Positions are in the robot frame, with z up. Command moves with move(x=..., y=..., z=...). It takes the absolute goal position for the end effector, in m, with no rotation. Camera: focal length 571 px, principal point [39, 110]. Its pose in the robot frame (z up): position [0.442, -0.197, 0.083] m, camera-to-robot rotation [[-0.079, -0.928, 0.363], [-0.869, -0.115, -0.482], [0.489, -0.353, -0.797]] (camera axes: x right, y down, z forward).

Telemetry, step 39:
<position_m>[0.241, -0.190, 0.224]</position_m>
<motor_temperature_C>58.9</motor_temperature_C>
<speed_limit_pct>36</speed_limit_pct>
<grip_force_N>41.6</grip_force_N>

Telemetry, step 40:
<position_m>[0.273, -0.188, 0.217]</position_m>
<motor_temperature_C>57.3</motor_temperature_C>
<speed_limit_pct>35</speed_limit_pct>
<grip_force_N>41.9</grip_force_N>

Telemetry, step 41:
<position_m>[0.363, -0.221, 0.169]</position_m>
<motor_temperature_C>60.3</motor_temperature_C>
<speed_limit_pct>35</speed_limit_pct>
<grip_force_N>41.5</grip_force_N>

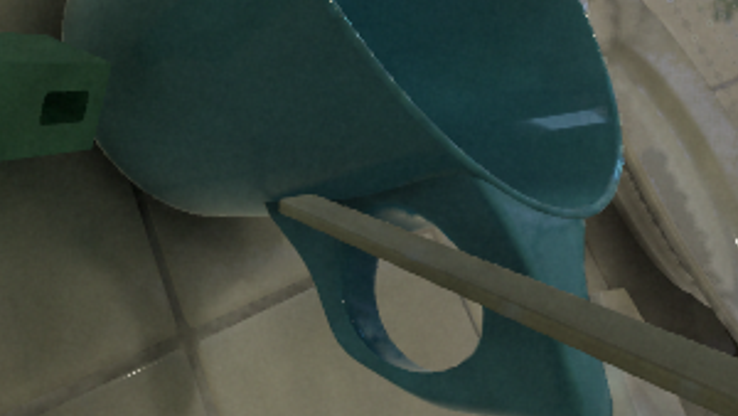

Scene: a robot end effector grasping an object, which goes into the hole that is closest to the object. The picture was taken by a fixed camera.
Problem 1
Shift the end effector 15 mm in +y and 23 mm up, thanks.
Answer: move(x=0.363, y=-0.206, z=0.192)
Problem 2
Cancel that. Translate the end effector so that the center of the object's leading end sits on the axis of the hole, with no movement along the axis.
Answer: move(x=0.361, y=-0.220, z=0.168)
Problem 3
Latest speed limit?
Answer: 35%
